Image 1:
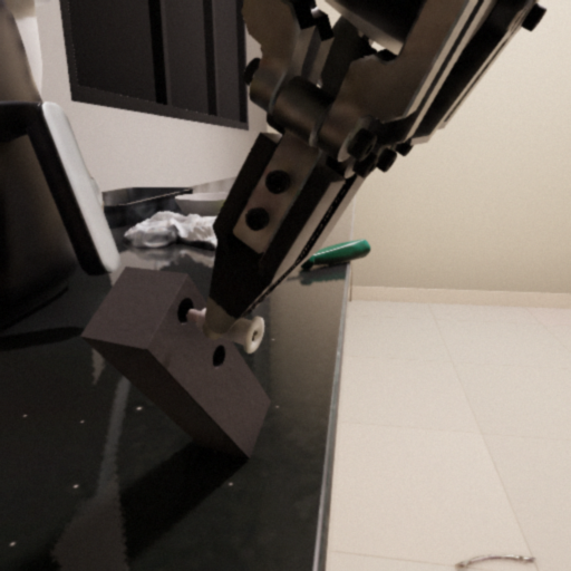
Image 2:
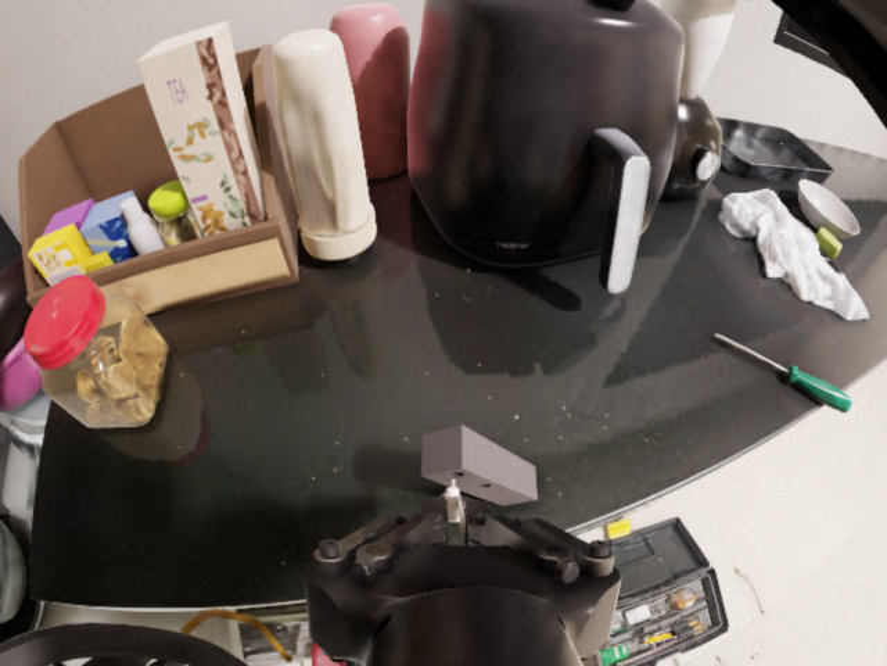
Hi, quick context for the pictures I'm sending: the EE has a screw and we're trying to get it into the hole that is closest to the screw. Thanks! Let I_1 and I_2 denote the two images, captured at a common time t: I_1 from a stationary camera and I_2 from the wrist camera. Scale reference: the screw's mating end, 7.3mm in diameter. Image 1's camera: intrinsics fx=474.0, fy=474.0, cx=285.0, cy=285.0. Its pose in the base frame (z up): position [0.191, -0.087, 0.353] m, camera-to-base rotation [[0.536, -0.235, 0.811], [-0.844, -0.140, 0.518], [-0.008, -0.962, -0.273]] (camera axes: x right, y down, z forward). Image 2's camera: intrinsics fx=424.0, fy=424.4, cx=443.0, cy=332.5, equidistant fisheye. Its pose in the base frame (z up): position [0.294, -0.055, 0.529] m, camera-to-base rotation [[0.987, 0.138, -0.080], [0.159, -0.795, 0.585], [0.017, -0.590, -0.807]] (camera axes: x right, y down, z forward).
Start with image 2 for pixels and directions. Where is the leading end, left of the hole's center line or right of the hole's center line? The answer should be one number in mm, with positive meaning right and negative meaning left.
-2.1

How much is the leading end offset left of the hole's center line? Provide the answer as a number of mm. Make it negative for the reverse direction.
2.1

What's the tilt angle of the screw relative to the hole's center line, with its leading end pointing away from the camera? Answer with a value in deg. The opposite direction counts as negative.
-9

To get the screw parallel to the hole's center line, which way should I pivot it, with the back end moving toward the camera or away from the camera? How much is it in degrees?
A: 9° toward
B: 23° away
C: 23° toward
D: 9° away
A
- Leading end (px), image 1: (189, 314)
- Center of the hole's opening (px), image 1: (185, 311)
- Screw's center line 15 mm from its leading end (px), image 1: (231, 327)
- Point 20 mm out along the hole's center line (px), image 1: (241, 319)
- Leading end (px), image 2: (452, 479)
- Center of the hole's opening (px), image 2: (456, 474)
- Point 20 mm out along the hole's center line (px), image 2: (455, 509)
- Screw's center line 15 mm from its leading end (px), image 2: (452, 506)
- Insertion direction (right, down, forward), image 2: [0.02, -0.81, 0.59]
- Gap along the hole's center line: 2.7 mm
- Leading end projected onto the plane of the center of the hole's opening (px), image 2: (452, 474)
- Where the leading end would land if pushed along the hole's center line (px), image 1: (181, 312)

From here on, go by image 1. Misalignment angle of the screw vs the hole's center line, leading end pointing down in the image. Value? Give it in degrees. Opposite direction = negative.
-8

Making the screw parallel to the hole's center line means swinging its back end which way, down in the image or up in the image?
Up
